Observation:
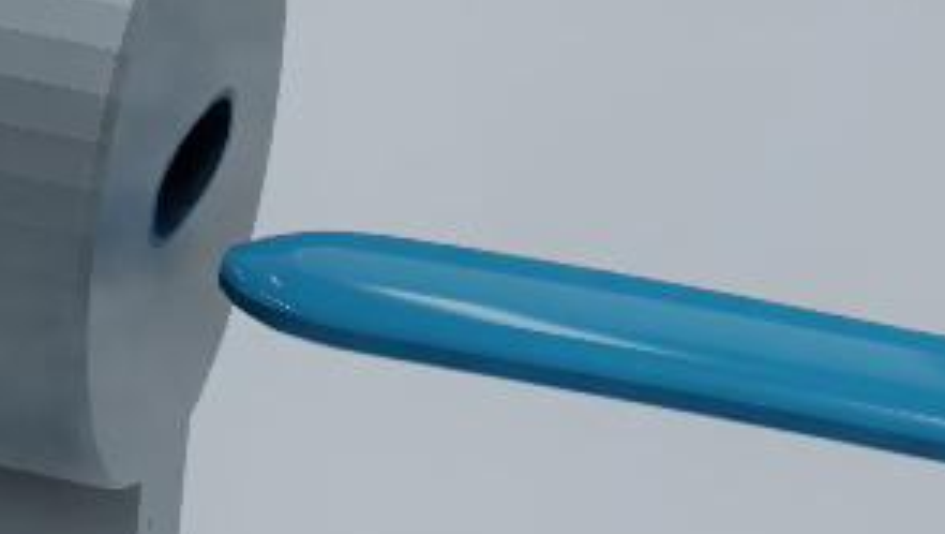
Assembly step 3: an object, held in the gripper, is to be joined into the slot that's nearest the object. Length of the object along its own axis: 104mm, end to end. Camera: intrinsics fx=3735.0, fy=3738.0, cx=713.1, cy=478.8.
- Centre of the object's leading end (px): (226, 266)
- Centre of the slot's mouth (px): (193, 166)
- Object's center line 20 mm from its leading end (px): (582, 331)
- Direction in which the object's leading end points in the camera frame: [-0.98, -0.18, 0.11]
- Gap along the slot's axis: 3 mm
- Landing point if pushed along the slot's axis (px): (181, 257)
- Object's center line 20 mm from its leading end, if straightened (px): (582, 340)

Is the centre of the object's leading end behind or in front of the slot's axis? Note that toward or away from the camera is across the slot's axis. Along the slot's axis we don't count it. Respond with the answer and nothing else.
Behind

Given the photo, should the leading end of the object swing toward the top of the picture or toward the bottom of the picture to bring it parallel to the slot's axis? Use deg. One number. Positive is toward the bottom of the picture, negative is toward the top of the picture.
-1.3
